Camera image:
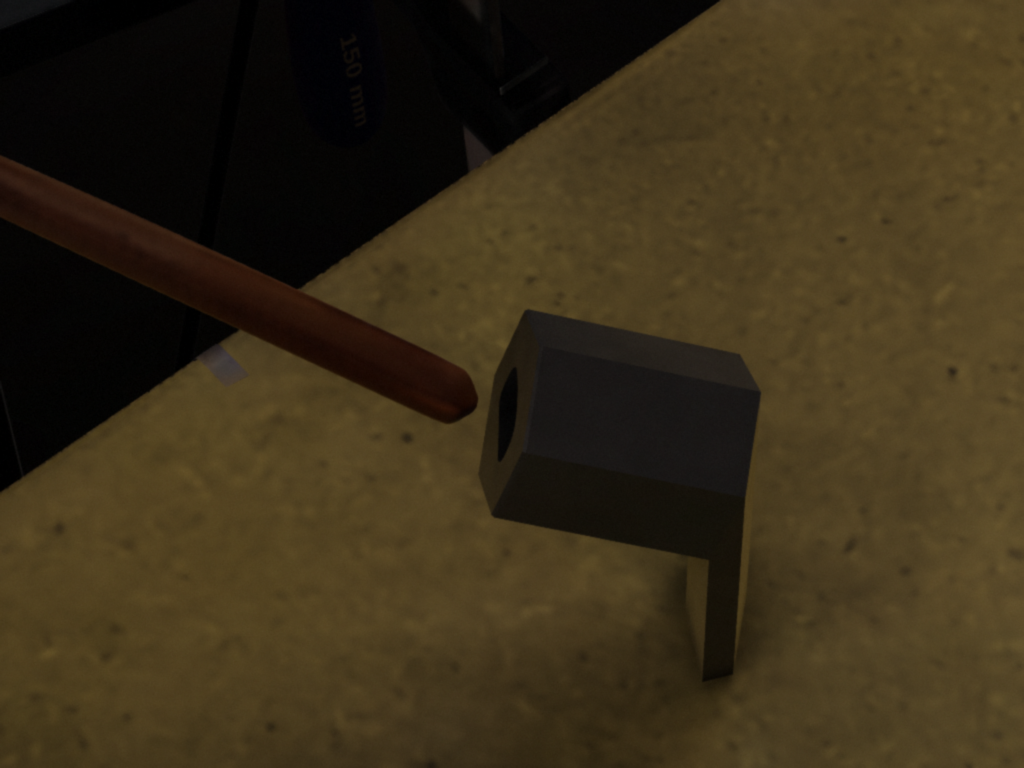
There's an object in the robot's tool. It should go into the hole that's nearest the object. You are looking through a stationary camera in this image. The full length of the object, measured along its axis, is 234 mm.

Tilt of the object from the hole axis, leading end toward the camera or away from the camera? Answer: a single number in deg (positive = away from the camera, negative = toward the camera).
+3
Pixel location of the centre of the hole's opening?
(508, 412)
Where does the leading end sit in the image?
(475, 405)
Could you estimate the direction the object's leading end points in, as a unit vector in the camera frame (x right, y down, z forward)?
[0.88, 0.41, 0.25]
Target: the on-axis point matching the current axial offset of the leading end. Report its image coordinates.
(475, 405)
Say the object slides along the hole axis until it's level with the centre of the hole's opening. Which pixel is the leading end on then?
(507, 412)
